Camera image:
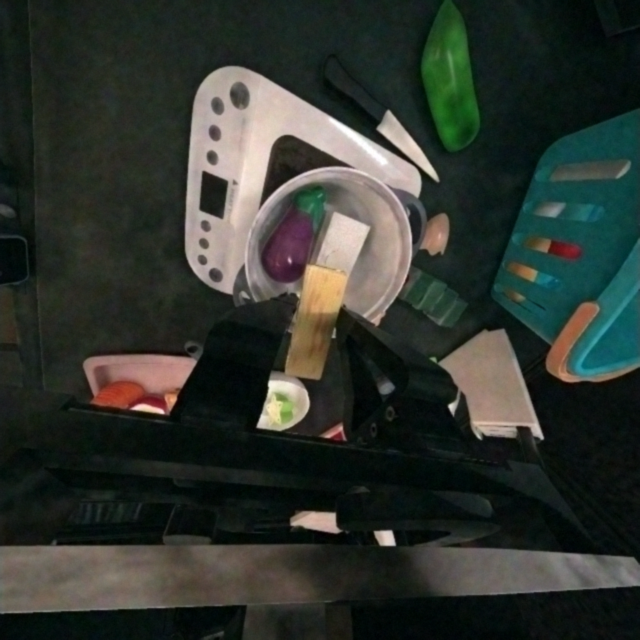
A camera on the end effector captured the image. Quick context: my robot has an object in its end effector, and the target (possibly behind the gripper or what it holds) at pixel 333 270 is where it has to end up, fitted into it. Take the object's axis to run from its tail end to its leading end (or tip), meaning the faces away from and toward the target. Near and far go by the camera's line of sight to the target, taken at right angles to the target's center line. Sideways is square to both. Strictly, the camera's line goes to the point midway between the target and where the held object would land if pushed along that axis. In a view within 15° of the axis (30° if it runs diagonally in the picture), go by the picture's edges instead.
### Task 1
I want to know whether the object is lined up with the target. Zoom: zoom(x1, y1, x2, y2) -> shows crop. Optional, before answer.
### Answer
zoom(180, 80, 540, 440)
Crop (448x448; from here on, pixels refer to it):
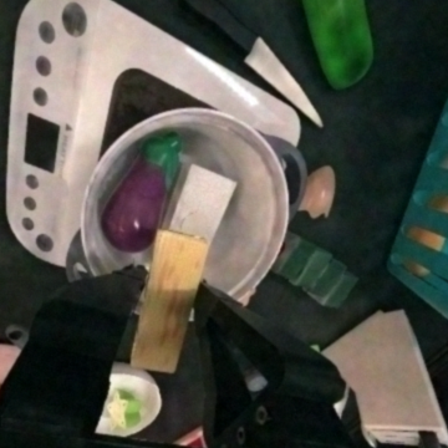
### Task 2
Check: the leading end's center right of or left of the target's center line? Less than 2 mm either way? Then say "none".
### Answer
Left
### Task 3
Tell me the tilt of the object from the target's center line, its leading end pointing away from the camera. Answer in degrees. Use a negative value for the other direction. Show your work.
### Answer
If it were straight, the object would be seen about 34° from end-on
It's seen about 20° from end-on
Its tail end leans 34 - 20 = 14° towards the camera, so its leading end points away from the camera
So: 14
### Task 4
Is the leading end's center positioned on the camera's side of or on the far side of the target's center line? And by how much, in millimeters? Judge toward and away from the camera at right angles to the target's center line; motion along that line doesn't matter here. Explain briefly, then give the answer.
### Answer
Leading end at [166, 302], target at [191, 237]
Gap along the axis ≈ 18.5 mm
Pushed straight in, it lands at [161, 286]
Its miss has a component of 30.9 px away from the camera
Scale that way ≈ 1.56 px/mm
Offset = 30.9 / 1.56 = 19.8 mm
So: Far side, 19.8 mm
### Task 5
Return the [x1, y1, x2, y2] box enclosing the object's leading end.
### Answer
[130, 227, 206, 364]
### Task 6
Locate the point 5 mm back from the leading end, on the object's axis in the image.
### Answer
[166, 305]
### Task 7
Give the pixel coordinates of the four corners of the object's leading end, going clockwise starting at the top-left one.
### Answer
[158, 227], [206, 238], [172, 364], [130, 358]
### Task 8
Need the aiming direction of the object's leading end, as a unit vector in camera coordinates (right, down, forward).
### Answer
[-0.12, -0.32, 0.94]
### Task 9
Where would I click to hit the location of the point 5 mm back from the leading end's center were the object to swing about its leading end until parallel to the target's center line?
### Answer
[167, 307]
